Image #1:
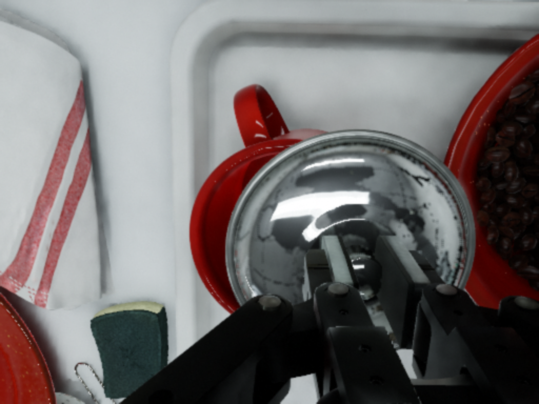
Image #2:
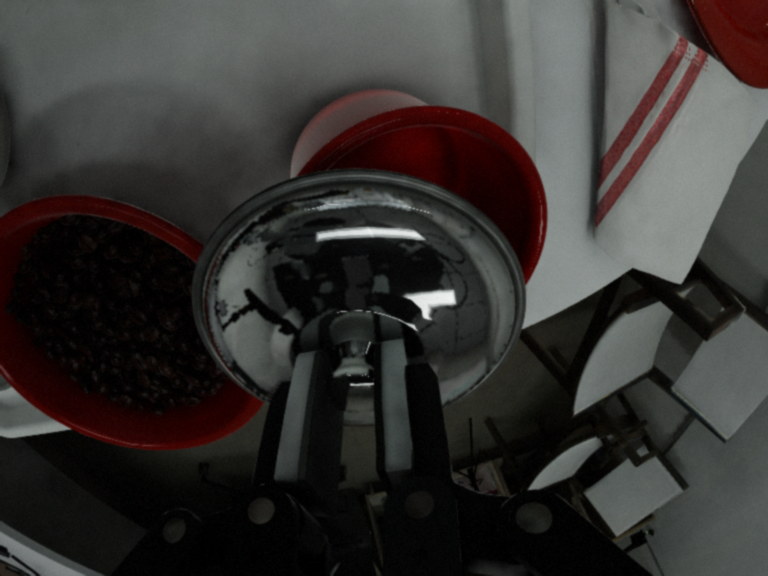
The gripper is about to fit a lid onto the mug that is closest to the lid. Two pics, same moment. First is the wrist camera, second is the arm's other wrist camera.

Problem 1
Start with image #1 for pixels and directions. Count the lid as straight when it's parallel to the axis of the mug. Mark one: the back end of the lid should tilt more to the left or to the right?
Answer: left

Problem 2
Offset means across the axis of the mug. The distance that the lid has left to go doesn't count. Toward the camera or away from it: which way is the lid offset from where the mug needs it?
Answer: Toward

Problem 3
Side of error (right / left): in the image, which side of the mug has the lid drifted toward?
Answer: Right

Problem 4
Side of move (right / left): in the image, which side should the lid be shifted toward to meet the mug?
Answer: Left
